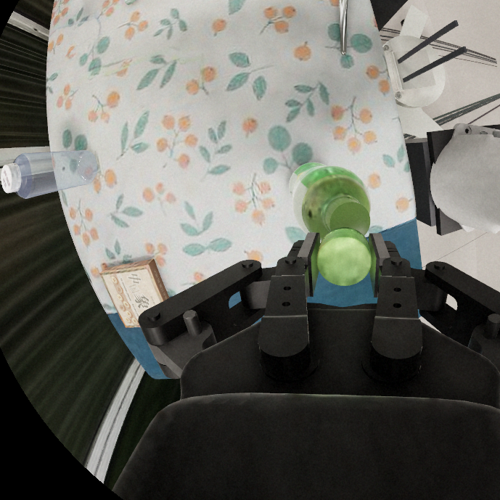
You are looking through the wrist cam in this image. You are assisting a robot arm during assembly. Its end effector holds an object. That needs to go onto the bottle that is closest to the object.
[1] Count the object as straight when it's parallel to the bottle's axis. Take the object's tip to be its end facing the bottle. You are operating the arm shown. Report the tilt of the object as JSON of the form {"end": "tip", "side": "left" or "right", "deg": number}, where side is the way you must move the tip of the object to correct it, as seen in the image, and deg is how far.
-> {"end": "tip", "side": "left", "deg": 14.4}
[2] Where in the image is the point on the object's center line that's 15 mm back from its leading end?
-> x=344, y=261
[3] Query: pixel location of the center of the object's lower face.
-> x=344, y=251
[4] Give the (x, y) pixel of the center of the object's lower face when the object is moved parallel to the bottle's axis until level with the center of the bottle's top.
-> x=342, y=248
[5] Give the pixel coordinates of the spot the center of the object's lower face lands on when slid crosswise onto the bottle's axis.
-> x=352, y=224
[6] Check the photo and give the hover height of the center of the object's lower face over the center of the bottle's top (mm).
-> 4.3 mm
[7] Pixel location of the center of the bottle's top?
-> x=350, y=222
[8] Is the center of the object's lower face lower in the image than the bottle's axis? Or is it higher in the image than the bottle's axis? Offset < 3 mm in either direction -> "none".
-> Lower
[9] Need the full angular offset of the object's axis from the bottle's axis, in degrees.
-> 14.4°
